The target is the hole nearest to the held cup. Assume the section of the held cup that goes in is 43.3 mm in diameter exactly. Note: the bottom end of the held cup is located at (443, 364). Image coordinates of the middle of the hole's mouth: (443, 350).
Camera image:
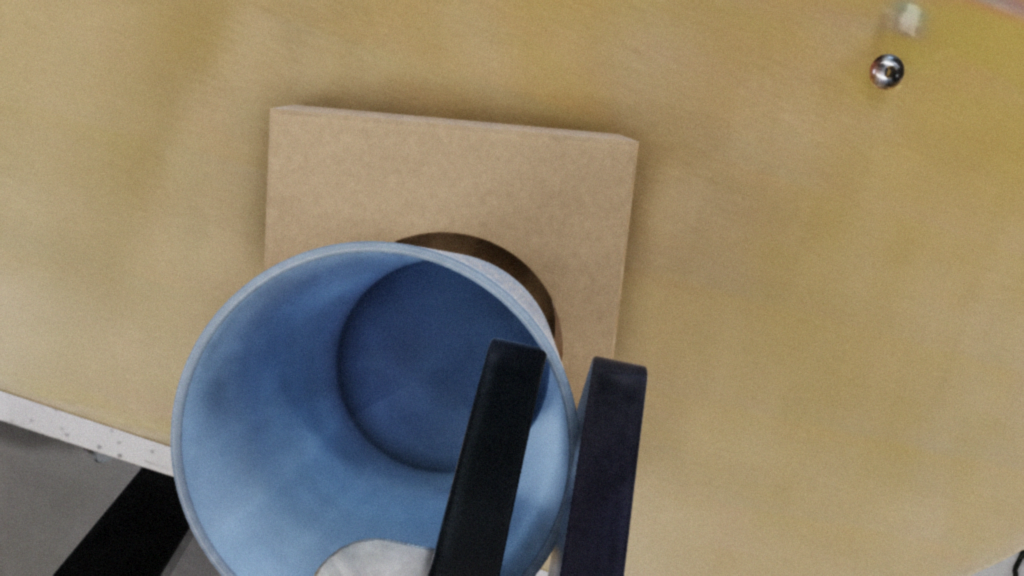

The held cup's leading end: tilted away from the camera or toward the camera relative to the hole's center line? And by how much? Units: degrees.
Away, 8°
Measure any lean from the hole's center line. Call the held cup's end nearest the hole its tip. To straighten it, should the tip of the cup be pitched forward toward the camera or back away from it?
The tip should be pitched forward toward the camera.
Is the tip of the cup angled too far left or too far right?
Too far right
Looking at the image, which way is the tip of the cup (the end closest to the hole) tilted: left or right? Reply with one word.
right
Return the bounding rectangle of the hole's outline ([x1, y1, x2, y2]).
[322, 232, 561, 462]
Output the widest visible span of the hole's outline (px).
240 px
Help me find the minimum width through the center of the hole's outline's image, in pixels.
229 px
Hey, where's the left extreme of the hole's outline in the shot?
(322, 340)
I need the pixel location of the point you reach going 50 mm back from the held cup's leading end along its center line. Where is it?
(394, 420)
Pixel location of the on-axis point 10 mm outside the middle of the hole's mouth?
(442, 365)
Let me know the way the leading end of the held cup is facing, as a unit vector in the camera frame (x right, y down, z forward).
[0.06, -0.07, 1.00]
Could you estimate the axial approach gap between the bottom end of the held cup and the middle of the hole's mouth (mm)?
8.9 mm
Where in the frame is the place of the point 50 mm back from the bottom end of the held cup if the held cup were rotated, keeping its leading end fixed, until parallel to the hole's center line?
(434, 474)
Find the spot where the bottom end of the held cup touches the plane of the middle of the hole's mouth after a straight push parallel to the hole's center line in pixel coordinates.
(445, 351)
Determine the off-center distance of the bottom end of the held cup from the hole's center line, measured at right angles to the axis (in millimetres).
0.4 mm
